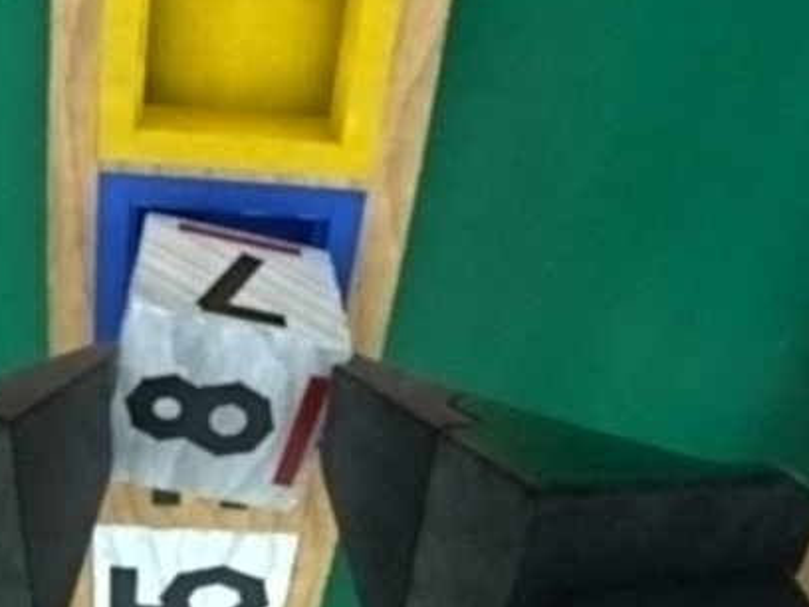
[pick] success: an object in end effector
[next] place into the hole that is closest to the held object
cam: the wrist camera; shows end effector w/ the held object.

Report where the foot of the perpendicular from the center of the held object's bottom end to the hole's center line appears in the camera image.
[222, 311]
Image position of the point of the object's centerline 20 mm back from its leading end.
[217, 378]
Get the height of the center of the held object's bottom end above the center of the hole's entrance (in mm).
4.8 mm
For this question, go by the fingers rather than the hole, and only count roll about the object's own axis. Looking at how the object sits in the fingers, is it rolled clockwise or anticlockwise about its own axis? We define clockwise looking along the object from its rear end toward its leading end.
clockwise
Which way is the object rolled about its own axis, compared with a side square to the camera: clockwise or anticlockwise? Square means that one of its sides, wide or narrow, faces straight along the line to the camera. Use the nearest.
clockwise
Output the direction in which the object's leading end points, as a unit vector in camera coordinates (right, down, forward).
[-0.01, -0.45, 0.89]
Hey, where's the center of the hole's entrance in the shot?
[221, 296]
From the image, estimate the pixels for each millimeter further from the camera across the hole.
5.0
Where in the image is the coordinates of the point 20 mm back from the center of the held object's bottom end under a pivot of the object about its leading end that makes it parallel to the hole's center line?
[220, 382]
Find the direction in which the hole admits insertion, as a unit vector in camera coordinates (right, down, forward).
[-0.03, -0.49, 0.87]
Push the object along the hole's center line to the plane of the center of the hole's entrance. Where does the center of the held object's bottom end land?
[217, 296]
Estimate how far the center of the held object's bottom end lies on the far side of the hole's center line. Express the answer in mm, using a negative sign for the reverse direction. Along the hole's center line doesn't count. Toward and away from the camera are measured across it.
-0.2
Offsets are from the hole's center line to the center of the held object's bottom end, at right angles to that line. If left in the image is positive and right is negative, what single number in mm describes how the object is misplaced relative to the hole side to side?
+0.8 mm
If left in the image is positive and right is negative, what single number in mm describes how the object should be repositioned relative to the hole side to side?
-0.8 mm
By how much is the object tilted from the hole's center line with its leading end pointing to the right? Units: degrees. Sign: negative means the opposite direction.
1
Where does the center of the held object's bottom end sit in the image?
[217, 311]
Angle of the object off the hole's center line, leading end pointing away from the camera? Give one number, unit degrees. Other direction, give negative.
3
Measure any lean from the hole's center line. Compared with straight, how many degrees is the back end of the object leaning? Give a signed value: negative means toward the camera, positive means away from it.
-3°
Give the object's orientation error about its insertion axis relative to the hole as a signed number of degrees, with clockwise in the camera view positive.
9°
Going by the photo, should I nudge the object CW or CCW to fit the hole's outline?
Nudge it 9° CCW.
